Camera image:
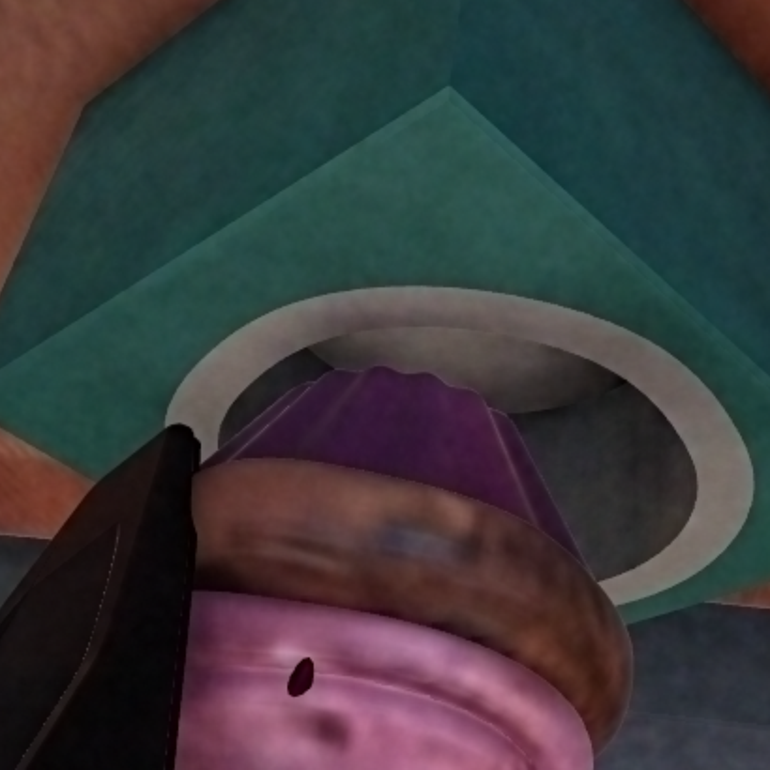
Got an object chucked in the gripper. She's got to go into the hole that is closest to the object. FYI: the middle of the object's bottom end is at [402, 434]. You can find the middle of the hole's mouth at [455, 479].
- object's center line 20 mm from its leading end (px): [368, 604]
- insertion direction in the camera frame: [0.10, -0.69, 0.71]
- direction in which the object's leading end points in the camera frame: [0.16, -0.69, 0.71]
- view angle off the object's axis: 57°
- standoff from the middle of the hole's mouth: 4 mm
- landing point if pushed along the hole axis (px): [406, 406]

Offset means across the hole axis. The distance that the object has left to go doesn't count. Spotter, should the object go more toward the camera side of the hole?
No

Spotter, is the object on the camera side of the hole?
Yes

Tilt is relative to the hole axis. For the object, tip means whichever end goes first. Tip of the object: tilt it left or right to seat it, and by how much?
Left by 3°

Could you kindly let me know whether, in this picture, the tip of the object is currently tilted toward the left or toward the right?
The tip is tilted toward the right.

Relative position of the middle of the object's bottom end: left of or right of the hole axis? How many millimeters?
7 mm left

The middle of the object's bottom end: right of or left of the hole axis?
left
